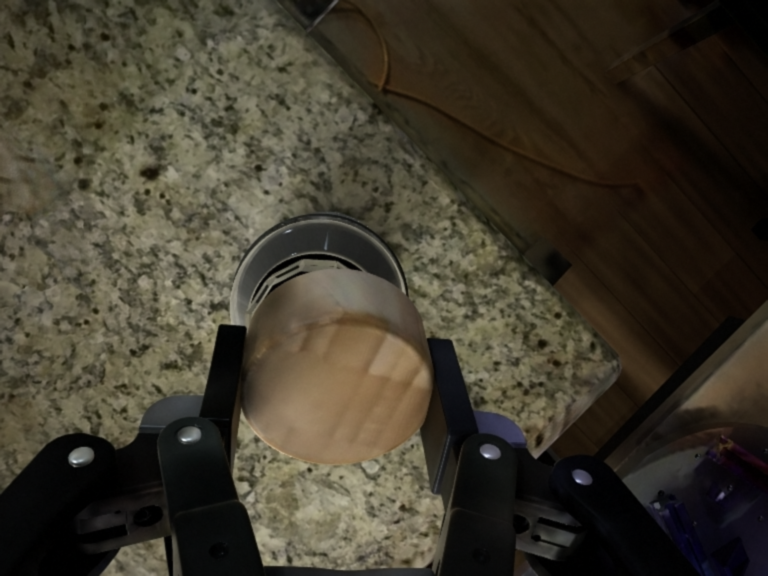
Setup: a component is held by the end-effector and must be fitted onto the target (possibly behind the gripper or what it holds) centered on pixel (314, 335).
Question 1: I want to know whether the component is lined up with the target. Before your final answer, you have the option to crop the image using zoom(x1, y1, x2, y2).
zoom(180, 220, 470, 510)
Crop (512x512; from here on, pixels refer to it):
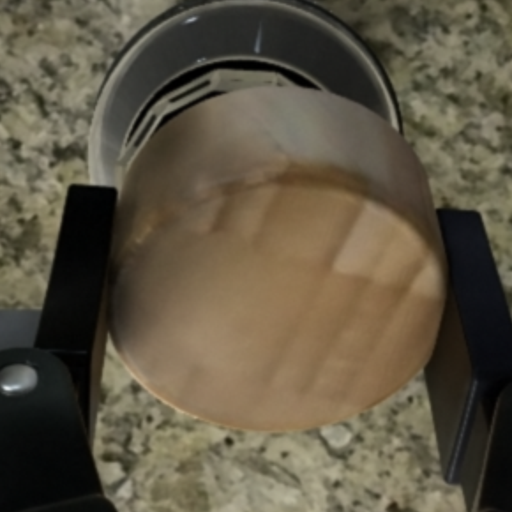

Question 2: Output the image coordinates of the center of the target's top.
(237, 203)

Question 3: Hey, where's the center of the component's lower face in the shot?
(277, 217)

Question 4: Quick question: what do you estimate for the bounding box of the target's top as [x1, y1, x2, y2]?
[112, 78, 361, 322]

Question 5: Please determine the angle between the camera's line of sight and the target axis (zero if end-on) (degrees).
12 degrees

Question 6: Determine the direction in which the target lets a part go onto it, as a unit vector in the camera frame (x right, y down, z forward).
[-0.07, -0.12, 0.99]

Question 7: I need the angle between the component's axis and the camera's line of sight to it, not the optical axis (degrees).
37 degrees

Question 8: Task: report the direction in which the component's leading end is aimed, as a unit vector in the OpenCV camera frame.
[-0.08, -0.54, 0.84]

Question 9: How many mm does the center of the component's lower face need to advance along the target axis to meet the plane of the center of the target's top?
Hard to tell when looking along the axis: roughly 9 to 29 mm. A look from the side would help.

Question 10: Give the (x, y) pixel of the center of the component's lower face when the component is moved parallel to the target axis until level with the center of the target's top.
(277, 198)

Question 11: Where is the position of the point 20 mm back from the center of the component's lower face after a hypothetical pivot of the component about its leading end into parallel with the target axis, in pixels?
(276, 247)

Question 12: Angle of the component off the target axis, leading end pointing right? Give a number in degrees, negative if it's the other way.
-1

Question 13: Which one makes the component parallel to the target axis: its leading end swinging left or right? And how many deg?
right, 1 degree

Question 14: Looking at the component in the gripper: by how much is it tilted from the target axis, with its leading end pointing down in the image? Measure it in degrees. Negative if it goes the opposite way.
-25

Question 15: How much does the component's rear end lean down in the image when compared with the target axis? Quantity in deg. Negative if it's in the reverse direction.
+25

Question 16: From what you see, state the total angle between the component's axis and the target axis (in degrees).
25 degrees
